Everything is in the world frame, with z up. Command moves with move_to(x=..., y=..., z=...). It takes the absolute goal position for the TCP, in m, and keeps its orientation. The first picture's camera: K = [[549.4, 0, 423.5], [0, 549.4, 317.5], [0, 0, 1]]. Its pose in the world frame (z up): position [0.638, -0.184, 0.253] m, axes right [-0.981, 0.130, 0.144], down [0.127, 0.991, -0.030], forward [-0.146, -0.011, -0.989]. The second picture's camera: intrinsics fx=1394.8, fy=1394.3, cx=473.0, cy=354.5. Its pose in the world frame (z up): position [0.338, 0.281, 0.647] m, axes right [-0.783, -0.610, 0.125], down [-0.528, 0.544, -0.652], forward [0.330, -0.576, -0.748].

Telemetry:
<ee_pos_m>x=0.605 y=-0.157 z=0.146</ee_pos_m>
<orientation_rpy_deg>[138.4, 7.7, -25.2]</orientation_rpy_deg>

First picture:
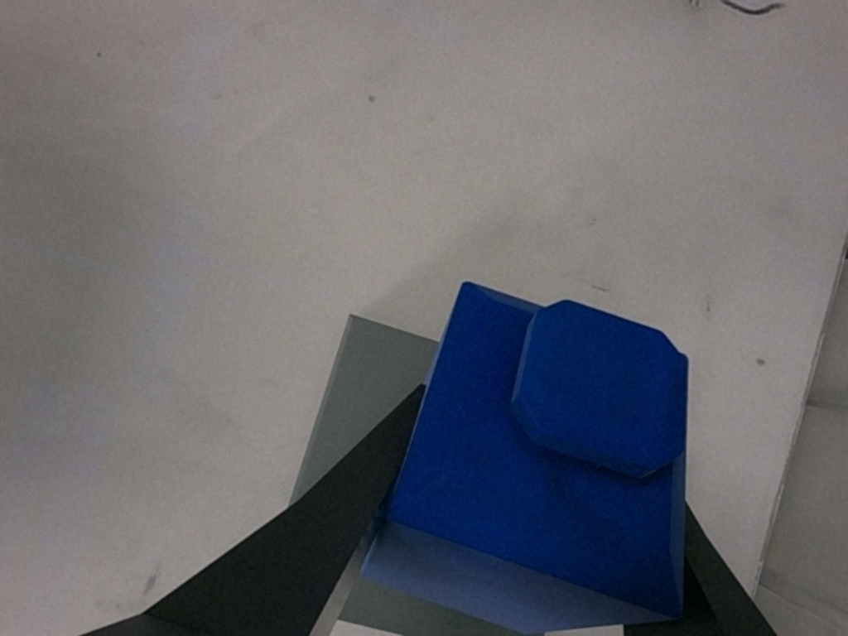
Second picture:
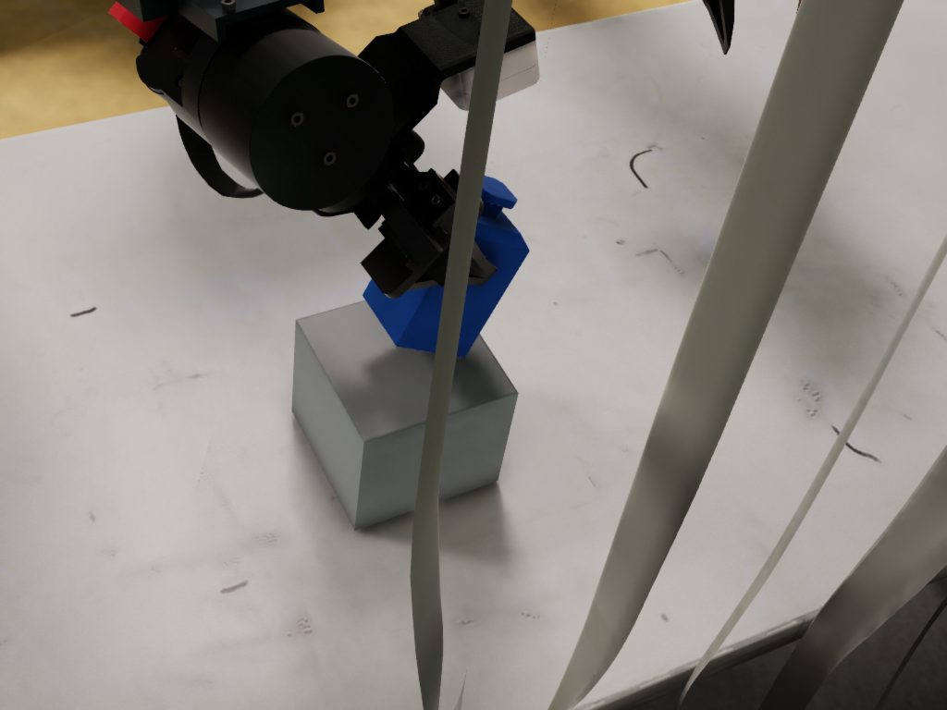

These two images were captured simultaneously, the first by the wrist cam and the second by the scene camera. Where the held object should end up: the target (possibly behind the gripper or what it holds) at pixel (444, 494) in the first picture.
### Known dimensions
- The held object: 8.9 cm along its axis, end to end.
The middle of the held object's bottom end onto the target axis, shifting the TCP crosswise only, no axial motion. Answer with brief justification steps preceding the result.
Now at x=0.605 y=-0.157 z=0.146
Move by x=0.002 y=0.001 z=0.000
x: 0.605 + 0.002 = 0.607
y: -0.157 + 0.001 = -0.156
z: 0.146 + 0.000 = 0.146
Final answer: move_to(x=0.607, y=-0.156, z=0.146)
